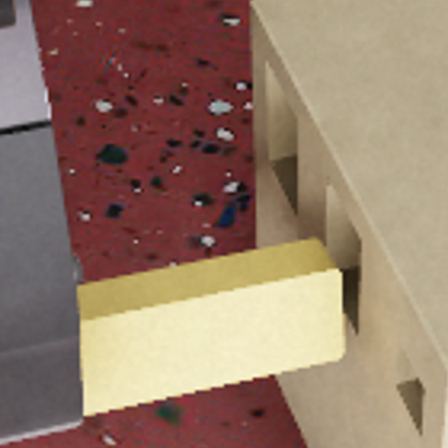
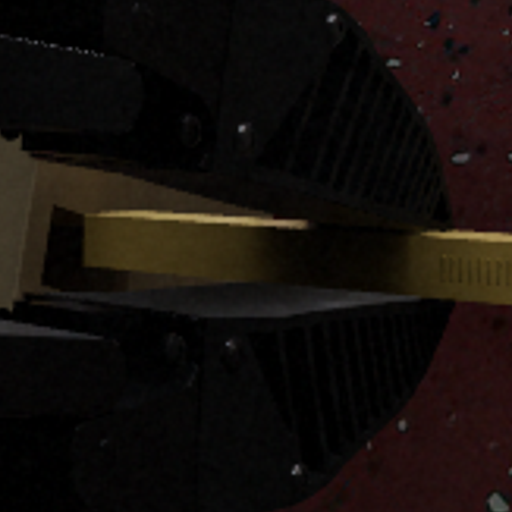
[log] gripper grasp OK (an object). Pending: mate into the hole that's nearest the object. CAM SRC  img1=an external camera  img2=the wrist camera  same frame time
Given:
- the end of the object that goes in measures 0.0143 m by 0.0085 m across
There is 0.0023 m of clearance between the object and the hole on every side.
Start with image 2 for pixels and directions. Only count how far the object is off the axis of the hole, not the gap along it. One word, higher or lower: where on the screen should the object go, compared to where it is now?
lower
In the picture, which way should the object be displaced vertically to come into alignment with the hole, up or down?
Down
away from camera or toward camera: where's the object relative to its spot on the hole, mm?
away from camera, 4 mm
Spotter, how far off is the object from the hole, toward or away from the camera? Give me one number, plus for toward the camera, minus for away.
-4 mm
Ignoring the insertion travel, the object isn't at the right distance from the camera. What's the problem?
It's too far from the camera.
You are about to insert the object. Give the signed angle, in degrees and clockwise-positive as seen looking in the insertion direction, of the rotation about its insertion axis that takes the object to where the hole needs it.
+14°
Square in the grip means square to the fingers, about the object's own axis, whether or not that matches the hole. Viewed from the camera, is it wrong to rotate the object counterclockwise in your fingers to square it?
Yes
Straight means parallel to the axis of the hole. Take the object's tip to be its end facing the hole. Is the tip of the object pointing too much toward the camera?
No
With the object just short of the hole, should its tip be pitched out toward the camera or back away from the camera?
Out toward the camera
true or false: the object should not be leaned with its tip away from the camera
true
